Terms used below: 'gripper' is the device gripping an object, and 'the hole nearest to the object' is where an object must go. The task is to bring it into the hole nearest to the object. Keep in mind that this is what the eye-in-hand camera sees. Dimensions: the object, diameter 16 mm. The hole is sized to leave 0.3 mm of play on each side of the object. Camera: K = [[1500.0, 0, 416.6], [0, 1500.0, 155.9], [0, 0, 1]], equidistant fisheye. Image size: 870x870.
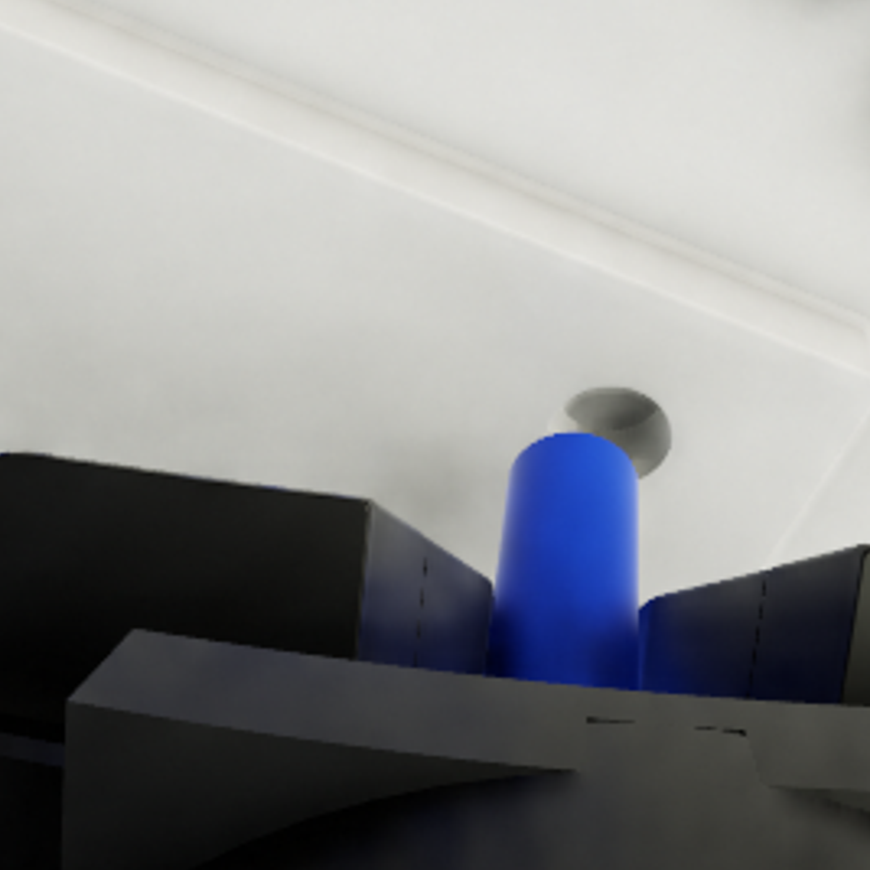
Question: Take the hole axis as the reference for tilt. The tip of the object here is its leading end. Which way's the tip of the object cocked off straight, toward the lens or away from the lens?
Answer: Away
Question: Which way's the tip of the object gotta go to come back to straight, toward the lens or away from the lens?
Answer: Toward
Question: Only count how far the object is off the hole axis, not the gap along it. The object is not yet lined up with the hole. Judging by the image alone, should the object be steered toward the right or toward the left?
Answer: Toward the right
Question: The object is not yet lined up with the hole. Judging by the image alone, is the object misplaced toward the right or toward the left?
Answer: Toward the left
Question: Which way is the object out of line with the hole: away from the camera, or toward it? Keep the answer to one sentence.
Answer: It is out of line toward the camera.
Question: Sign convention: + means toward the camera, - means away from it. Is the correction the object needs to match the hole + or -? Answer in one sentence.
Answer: The correction is -.
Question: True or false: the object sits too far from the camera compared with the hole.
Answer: False
